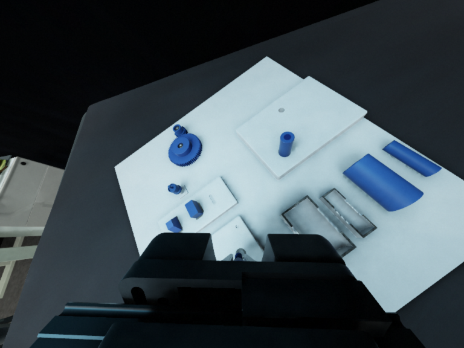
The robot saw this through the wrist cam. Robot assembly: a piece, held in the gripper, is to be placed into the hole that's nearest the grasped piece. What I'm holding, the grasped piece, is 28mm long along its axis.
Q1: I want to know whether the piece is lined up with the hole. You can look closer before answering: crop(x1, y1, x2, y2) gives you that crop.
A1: crop(190, 200, 290, 300)
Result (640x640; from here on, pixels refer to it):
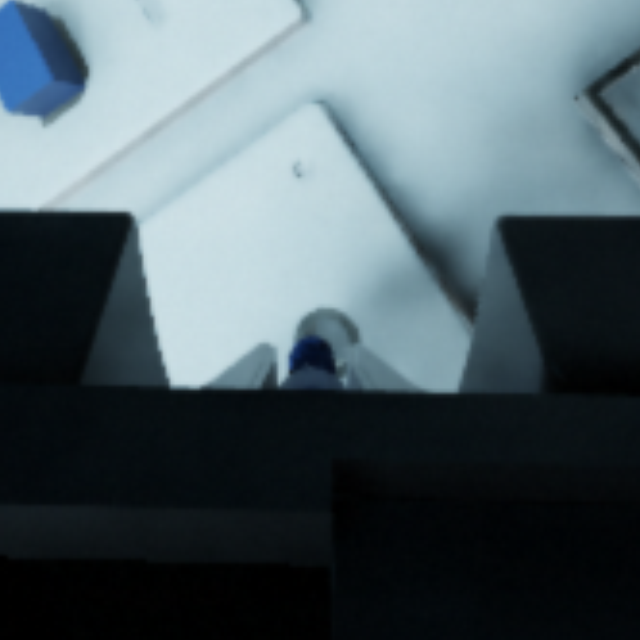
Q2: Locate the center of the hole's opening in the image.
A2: x=327, y=343
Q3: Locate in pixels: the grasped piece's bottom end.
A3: x=311, y=360
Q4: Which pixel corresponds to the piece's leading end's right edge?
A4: x=335, y=359
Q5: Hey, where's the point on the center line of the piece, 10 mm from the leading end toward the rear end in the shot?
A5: x=311, y=383
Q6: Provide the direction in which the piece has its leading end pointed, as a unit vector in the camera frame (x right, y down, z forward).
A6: [0.05, 0.17, 0.98]
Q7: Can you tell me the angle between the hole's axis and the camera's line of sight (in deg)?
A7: 14°
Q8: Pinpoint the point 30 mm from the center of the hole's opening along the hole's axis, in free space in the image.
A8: x=293, y=375
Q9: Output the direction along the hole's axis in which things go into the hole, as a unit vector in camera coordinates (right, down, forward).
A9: [0.24, 0.33, 0.91]
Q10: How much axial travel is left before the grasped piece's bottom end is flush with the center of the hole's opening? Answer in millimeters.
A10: Hard to tell when looking along the axis: roughly 12 to 33 mm. A side view would settle it.
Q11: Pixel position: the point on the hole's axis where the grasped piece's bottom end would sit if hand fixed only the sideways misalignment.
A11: x=311, y=358
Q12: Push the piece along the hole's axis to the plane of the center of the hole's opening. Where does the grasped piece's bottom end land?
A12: x=327, y=345
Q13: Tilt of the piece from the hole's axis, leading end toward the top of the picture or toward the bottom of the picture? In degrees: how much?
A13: up, 10°
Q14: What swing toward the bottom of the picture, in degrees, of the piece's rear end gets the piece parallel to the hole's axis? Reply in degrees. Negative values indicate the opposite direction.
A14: -10
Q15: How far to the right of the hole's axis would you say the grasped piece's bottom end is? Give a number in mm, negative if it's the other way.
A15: 0.0
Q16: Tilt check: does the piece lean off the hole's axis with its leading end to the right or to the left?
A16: left
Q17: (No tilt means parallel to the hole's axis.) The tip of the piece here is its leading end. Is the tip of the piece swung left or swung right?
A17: It's swung left.
